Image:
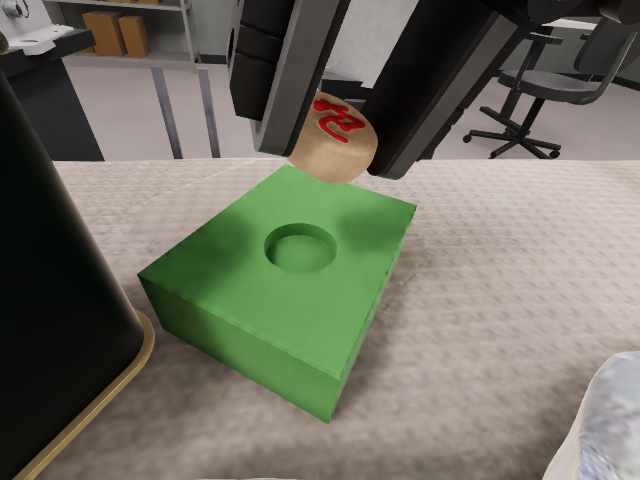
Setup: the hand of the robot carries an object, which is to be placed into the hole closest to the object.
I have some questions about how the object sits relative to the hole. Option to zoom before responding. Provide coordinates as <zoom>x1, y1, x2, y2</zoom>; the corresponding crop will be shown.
<zoom>190, 60, 480, 350</zoom>
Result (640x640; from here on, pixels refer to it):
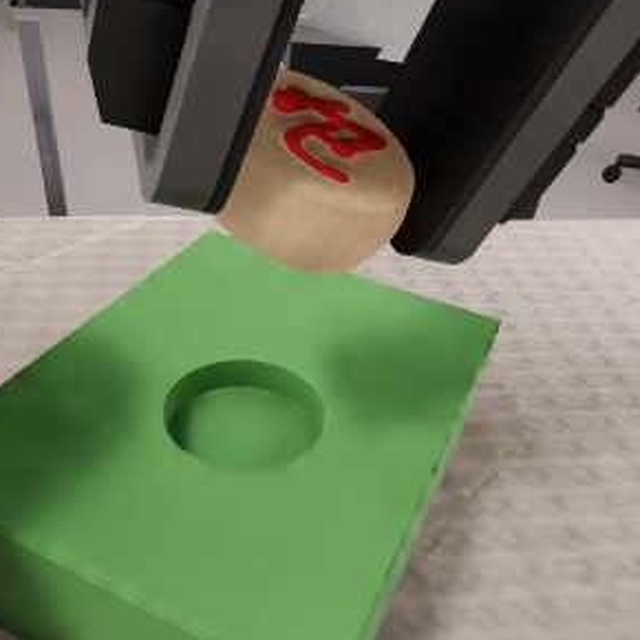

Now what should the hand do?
Swing the object's upper end 19 degrees to the left and 10 degrees further from the camera, pivoting on its leading end. Shift the object 4 mm to the left and 5 mm further from the camera. Then guide it straight in.
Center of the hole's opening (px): (244, 409)
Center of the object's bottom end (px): (284, 204)
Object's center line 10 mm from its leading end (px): (322, 129)
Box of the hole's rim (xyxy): [162, 359, 324, 469]
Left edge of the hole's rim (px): (163, 404)
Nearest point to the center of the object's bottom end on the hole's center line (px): (255, 183)
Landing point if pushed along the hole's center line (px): (266, 434)
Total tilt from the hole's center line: 21 degrees
